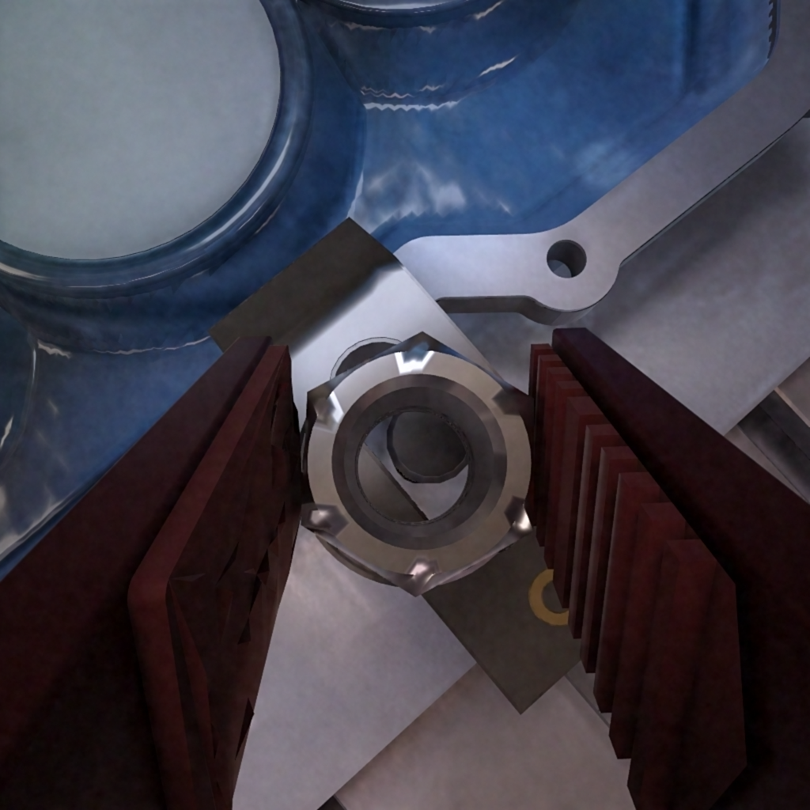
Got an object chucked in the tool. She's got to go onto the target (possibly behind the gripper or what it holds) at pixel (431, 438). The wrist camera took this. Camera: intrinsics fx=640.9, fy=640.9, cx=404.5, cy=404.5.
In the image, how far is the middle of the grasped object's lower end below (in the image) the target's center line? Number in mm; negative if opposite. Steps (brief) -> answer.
Bottom at (413, 466), target at (431, 438)
Gap along the axis ≈ 15.5 mm
Pushed straight on, it lands at (411, 469)
Its miss has a component of 30.8 px down in the image
Scale that way ≈ 6.16 px/mm
Offset = 30.8 / 6.16 = 5.0 mm
Answer: 5.0
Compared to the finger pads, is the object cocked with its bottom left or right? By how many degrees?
0 degrees
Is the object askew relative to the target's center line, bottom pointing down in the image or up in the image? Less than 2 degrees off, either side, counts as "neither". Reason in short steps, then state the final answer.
Bottom at (413, 466)
20 mm back along its center line: (417, 461)
If it were straight, that would be at (415, 461)
The difference has a component of 0.5 px down in the image
At about 9.37 px/mm, that's 0.5 / 9.37 = 0.1 mm
Its top leans asin(0.1 / 20) = 0° that way
Answer: neither
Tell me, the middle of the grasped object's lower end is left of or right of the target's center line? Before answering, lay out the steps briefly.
Bottom at (413, 466), target at (431, 438)
Gap along the axis ≈ 15.5 mm
Pushed straight on, it lands at (411, 469)
Its miss has a component of 19.5 px left
Scale that way ≈ 6.15 px/mm
Offset = 19.5 / 6.15 = 3.2 mm
Answer: Left
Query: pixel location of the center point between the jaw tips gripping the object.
(414, 423)
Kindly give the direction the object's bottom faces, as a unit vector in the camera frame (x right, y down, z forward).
[-0.01, 0.12, 0.99]
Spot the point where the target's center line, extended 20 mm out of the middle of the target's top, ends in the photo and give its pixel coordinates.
(437, 427)
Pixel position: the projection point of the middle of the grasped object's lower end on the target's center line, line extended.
(435, 430)
